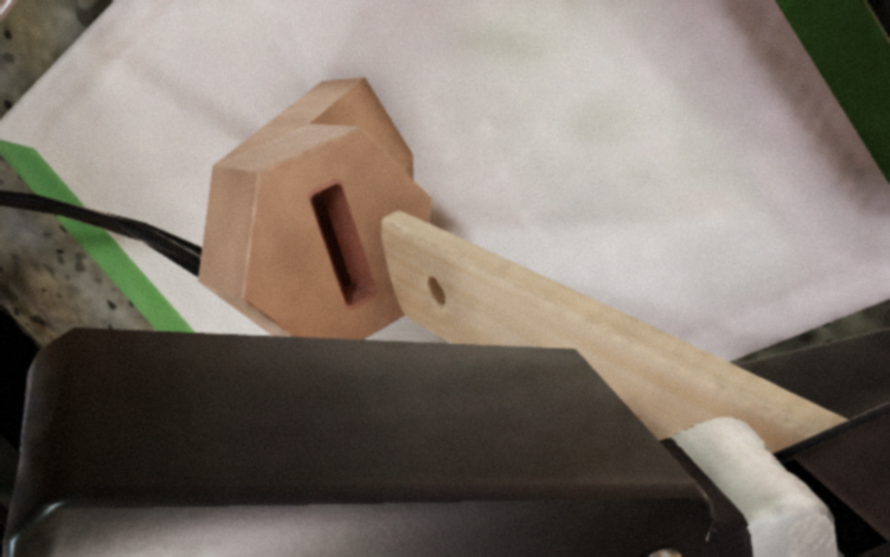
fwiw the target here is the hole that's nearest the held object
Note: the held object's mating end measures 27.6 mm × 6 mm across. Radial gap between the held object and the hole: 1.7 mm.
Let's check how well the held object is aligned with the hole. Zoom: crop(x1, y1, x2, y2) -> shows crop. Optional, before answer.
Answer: crop(230, 0, 700, 470)
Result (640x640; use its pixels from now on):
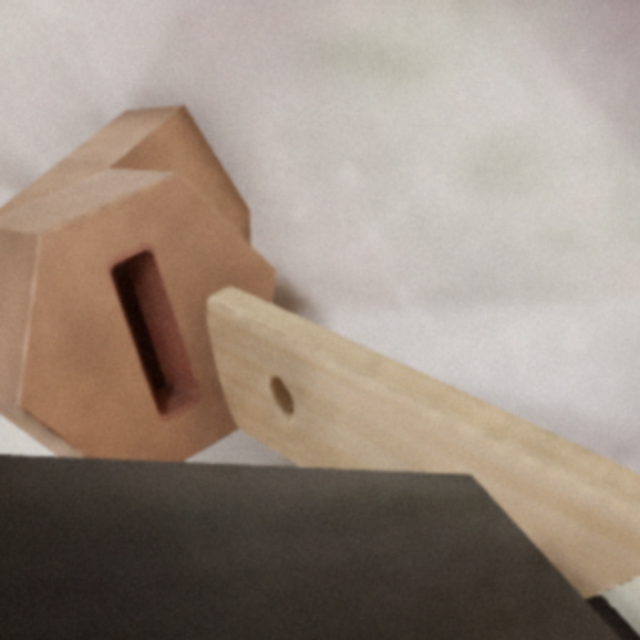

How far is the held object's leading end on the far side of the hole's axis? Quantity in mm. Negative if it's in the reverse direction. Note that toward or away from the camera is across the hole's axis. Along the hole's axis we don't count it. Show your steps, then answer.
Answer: Leading end at (226, 354), hole at (155, 334)
Gap along the axis ≈ 14.0 mm
Pushed straight in, it lands at (184, 344)
Its miss has a component of 30.0 px further from the camera
Scale that way ≈ 4.5 px/mm
Offset = 30.0 / 4.5 = 6.7 mm
Answer: 6.7

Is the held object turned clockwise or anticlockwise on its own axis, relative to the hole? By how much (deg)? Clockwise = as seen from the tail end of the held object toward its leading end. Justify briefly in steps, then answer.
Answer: Across its leading end, its midline runs from (212, 361) to (240, 348)
Matched to the hole, that would run from (212, 361) to (240, 347)
So it's rolled about 1° clockwise
Answer: clockwise, 1°

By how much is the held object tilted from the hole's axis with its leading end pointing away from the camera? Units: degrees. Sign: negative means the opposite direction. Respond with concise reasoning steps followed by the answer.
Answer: If it were straight, the held object would be seen about 36° from end-on
It's seen about 35° from end-on
Its tail end leans 36 - 35 = 1° nearer to the camera, so its leading end points further from the camera
Answer: 1

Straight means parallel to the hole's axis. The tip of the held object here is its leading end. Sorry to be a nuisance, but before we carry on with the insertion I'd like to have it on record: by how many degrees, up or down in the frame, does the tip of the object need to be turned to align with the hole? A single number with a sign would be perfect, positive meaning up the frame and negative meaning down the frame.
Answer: -8°

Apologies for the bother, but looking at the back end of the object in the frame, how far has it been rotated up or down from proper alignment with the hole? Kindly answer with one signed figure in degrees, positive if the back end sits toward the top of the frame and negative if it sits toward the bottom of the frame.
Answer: -8°

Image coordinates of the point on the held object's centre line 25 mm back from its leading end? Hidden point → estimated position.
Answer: (304, 395)

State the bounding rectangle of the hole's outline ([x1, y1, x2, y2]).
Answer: [108, 247, 200, 418]

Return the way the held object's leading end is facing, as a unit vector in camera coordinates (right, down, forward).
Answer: [-0.55, -0.28, 0.78]

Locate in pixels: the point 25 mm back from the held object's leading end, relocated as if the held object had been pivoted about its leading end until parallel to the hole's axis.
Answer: (311, 375)

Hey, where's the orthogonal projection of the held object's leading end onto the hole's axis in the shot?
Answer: (197, 344)

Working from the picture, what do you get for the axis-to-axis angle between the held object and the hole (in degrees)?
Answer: 8°
